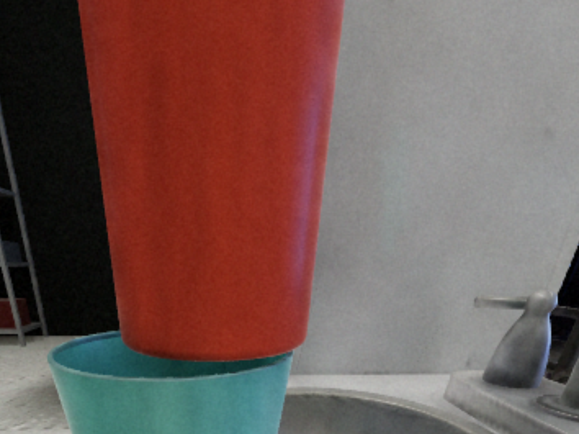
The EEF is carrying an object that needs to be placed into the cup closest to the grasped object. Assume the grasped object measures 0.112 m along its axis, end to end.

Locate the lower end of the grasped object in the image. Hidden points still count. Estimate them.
x=213, y=341
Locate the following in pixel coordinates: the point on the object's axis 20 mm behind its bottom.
x=212, y=216
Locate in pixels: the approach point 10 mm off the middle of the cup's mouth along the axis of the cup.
x=170, y=292
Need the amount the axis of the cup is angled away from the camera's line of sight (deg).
79
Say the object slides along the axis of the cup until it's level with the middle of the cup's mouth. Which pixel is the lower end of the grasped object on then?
x=213, y=351
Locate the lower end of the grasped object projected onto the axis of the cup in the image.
x=172, y=336
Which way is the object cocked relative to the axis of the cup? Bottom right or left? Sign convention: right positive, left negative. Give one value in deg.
0
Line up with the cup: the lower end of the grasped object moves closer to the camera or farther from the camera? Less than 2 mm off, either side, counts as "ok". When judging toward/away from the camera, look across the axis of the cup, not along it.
Farther
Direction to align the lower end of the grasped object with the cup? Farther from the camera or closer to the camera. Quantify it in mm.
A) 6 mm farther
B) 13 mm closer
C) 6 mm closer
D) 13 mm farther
A
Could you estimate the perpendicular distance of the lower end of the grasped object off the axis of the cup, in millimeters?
10
